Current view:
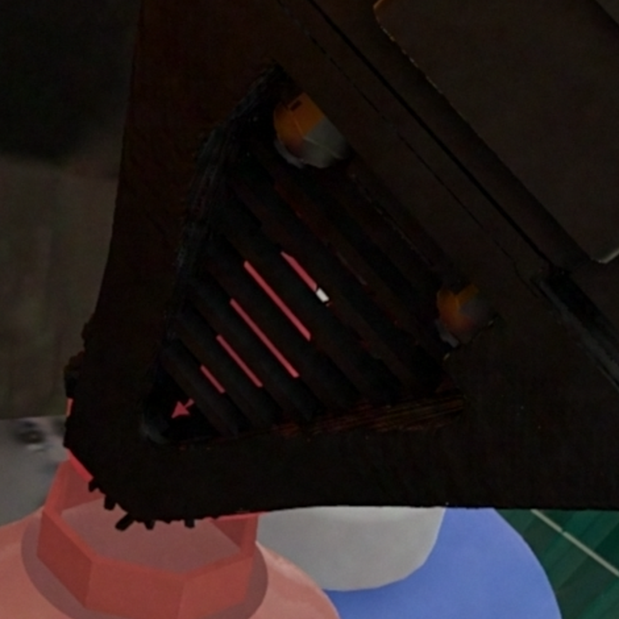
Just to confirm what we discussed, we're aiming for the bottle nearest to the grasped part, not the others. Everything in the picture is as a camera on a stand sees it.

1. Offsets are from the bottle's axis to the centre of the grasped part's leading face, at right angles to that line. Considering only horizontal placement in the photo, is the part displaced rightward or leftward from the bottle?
It's displaced rightward.
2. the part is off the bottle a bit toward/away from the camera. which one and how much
away, 10 mm
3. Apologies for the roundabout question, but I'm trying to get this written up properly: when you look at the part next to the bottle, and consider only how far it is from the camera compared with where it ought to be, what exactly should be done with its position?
Move it closer to the camera
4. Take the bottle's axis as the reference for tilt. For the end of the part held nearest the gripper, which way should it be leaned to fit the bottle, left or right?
right
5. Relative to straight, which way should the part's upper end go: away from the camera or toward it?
Its upper end should go toward the camera.
